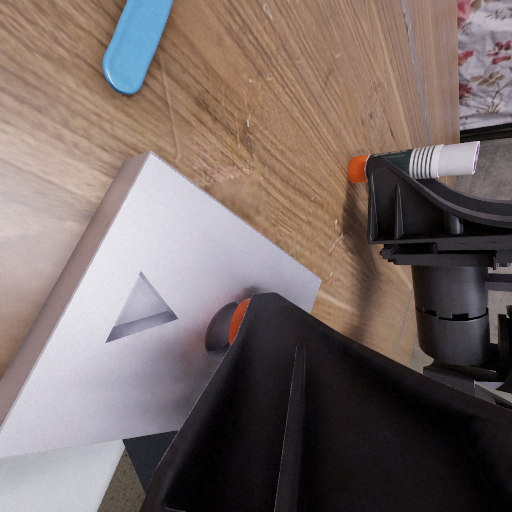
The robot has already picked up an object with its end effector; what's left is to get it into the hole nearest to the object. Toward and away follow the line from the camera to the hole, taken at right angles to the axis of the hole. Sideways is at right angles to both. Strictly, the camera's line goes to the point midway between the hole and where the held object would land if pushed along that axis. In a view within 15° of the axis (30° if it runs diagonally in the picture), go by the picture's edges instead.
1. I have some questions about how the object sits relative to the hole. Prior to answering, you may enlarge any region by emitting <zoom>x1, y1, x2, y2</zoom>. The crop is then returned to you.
<zoom>180, 250, 320, 390</zoom>
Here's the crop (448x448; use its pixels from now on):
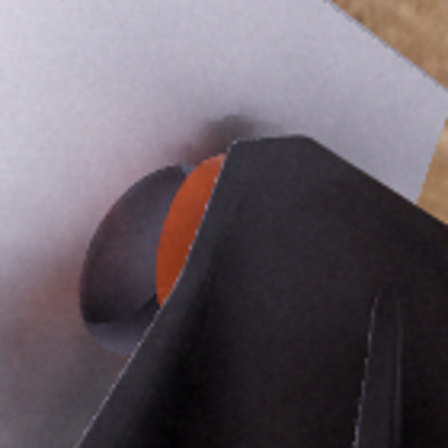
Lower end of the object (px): x=209, y=242
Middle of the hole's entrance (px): x=162, y=258
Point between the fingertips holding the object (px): x=294, y=204
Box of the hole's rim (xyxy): [79, 164, 232, 353]
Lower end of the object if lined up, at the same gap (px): x=194, y=278
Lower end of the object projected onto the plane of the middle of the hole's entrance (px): x=177, y=225
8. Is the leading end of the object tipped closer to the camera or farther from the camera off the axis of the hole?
Closer
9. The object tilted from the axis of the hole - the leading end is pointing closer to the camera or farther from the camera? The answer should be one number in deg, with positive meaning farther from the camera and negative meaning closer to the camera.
-9
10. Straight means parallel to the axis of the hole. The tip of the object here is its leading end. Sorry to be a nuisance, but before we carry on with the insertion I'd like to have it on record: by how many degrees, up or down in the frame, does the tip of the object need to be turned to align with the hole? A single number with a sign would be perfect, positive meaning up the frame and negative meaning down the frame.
+11°
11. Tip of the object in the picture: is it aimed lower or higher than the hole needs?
lower
